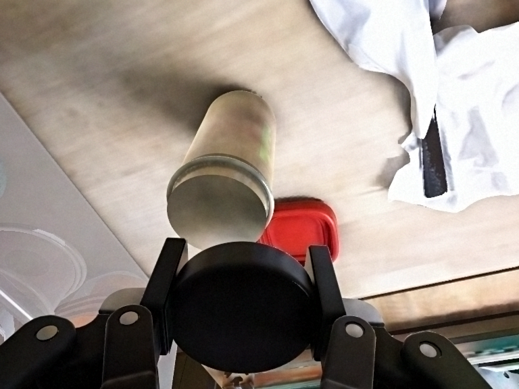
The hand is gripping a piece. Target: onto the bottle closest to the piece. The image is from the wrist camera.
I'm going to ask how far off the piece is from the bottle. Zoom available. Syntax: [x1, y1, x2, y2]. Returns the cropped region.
[80, 69, 400, 389]
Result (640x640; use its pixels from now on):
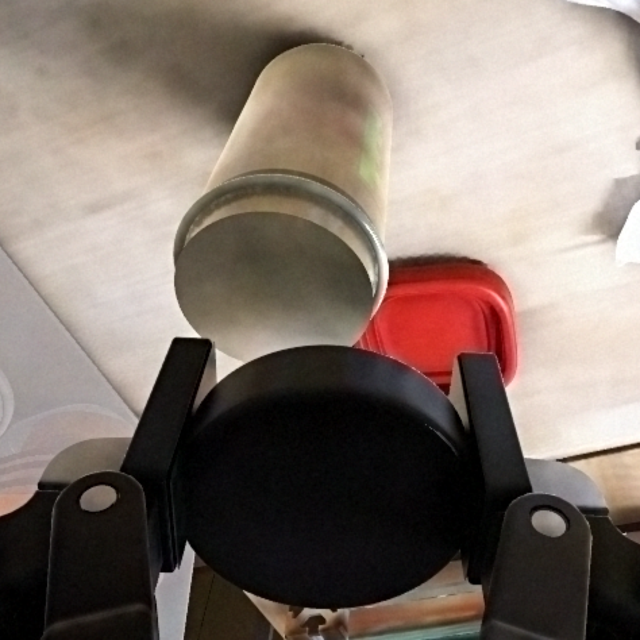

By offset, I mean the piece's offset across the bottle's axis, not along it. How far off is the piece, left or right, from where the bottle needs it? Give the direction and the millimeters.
16.7 mm right

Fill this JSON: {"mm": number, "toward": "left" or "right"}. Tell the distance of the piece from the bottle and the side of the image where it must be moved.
{"mm": 16.7, "toward": "left"}

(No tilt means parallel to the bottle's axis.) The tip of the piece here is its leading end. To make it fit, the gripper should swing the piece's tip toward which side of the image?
Right

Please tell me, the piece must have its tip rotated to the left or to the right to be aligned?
To the right.

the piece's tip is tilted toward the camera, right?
no

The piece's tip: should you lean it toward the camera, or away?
toward
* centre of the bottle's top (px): x=273, y=296
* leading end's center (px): x=327, y=460
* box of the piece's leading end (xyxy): [187, 343, 468, 558]
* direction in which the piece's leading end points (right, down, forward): [0.00, -0.45, 0.89]
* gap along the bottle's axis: 42.0 mm
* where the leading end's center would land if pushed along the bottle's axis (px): x=347, y=309
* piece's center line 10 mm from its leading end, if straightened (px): x=321, y=509
